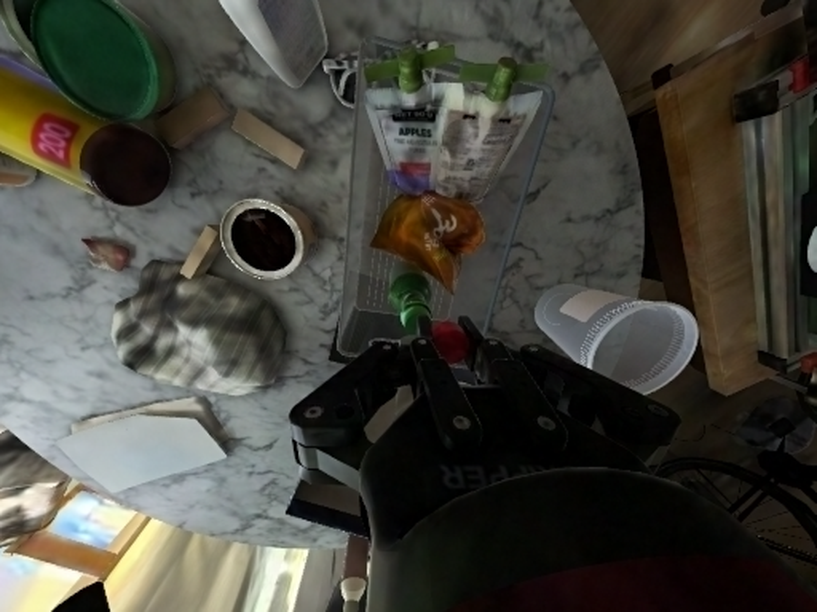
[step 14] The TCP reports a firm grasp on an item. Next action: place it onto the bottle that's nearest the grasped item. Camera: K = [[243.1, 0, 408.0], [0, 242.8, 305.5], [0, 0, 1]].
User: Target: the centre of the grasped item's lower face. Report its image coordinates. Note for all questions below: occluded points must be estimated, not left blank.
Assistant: (445, 338)
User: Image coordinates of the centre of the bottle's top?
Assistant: (418, 326)
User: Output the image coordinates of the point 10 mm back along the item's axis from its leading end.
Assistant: (448, 345)
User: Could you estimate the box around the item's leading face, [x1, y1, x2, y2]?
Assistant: [427, 321, 463, 354]
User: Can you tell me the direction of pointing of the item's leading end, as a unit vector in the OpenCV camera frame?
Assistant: [-0.06, -0.33, 0.94]
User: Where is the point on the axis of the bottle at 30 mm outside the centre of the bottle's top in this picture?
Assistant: (423, 345)
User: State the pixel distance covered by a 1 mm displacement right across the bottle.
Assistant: 1.3
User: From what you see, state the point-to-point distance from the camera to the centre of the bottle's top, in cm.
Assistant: 18.5 cm
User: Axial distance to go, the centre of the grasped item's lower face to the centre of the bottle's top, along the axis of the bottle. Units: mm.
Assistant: Can't tell exactly at this size: probably 24 to 43 mm. A closer look would help.
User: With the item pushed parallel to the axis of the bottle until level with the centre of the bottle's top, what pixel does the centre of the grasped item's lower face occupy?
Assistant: (438, 321)
